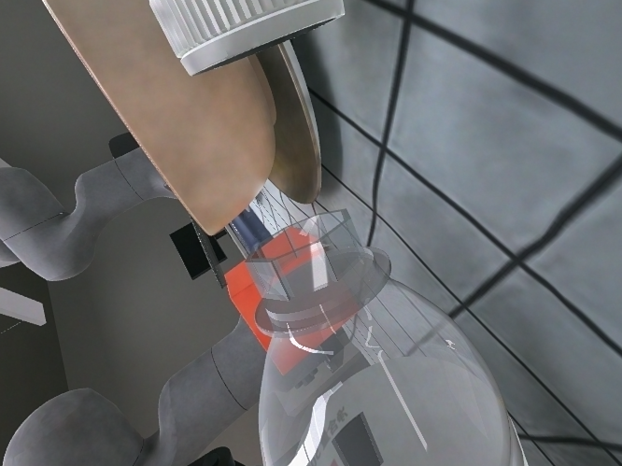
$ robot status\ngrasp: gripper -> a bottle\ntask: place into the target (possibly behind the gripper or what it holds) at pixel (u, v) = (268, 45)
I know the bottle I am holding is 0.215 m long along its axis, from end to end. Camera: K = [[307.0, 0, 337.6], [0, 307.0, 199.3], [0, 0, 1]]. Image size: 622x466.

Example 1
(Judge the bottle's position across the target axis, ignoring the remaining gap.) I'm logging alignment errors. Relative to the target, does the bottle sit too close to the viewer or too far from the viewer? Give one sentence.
It sits too close to the viewer.

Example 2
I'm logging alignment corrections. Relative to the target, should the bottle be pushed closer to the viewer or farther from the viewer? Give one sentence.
It should be pushed farther from the viewer.

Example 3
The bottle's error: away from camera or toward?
Toward the camera.

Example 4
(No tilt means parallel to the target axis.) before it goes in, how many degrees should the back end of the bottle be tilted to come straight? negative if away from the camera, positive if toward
-16.0°

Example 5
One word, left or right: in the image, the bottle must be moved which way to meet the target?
right

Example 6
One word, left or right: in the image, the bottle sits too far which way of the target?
left

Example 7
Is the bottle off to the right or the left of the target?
It's off to the left.
